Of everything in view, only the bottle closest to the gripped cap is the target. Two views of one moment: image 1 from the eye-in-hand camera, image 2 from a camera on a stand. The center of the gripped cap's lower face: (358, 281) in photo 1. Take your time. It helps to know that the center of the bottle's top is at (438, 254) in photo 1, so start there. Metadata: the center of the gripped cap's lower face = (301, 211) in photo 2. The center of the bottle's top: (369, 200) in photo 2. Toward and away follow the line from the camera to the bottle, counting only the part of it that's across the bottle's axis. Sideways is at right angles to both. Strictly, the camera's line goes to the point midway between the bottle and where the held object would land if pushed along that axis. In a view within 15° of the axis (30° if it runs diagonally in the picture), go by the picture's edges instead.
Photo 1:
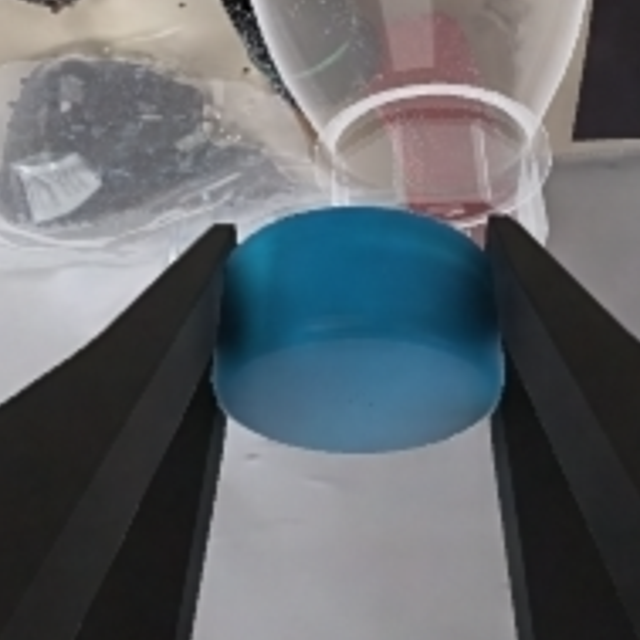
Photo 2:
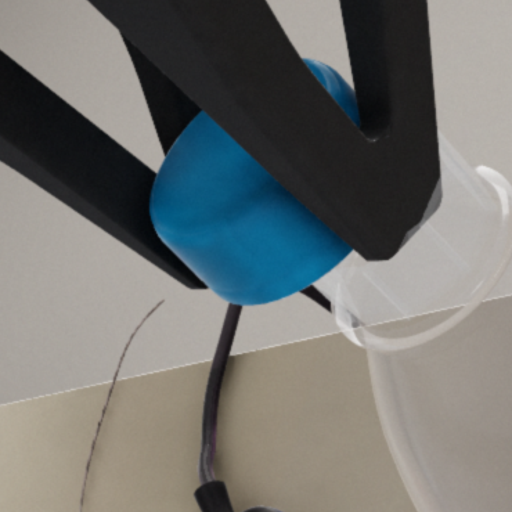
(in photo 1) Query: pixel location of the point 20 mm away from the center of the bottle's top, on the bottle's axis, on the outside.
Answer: (451, 429)

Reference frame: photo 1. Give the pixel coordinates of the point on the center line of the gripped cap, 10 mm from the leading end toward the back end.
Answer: (358, 363)

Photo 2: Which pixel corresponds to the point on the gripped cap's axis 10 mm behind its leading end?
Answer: (257, 164)

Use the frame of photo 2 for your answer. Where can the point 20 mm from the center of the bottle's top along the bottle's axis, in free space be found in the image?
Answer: (278, 106)

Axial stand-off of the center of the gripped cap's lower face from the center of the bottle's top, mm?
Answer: 2.1 mm

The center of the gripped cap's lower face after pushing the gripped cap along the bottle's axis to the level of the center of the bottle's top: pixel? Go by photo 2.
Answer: (310, 220)

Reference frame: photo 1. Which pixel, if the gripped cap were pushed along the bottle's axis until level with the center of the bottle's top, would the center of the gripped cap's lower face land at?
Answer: (358, 265)

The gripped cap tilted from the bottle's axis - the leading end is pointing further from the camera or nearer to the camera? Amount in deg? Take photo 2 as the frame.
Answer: 1° nearer

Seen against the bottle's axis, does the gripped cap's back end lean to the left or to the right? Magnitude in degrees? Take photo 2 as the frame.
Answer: 1° right

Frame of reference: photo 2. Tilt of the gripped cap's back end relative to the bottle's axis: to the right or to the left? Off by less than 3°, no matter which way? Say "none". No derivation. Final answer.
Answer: none

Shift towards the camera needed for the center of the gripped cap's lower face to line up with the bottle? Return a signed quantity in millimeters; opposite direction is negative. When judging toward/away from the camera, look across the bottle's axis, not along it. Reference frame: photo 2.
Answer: 6.7

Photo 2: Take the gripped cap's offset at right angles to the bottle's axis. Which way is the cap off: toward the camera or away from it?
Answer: Away from the camera, 6.7 mm.

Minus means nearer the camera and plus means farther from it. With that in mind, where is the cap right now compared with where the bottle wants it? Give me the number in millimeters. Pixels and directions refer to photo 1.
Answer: +2.2 mm
